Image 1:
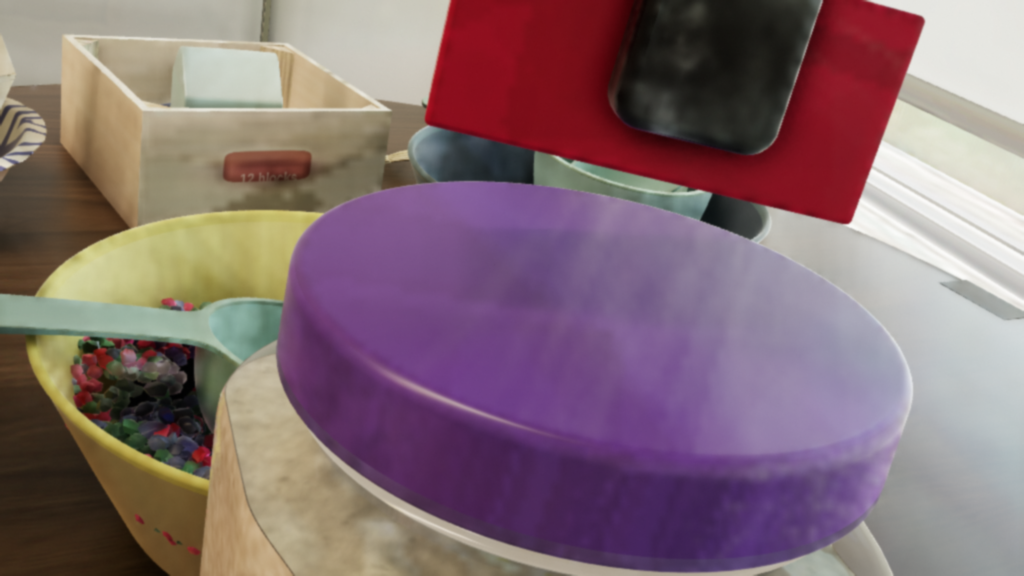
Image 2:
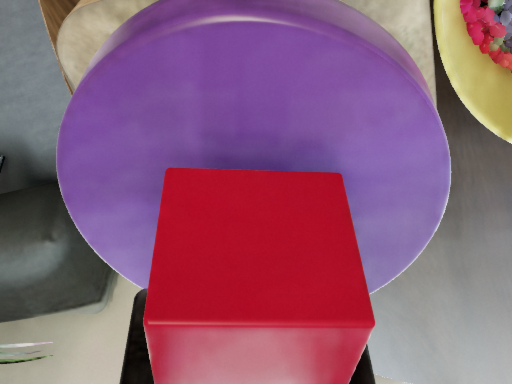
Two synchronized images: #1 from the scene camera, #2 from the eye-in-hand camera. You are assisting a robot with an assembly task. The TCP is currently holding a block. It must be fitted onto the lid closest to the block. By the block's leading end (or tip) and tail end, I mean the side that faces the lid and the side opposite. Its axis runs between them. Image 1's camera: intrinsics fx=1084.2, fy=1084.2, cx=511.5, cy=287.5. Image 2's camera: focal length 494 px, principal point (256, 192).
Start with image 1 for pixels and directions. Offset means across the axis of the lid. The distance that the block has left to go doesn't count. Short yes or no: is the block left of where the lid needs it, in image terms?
Yes
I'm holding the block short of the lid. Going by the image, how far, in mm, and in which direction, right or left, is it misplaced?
1.5 mm, left
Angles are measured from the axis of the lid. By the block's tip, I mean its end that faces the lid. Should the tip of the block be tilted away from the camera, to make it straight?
Yes
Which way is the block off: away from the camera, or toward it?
toward
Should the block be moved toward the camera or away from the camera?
away from the camera
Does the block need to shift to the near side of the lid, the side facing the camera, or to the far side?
far
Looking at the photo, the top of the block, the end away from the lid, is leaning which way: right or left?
right
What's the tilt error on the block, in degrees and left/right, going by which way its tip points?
3° left
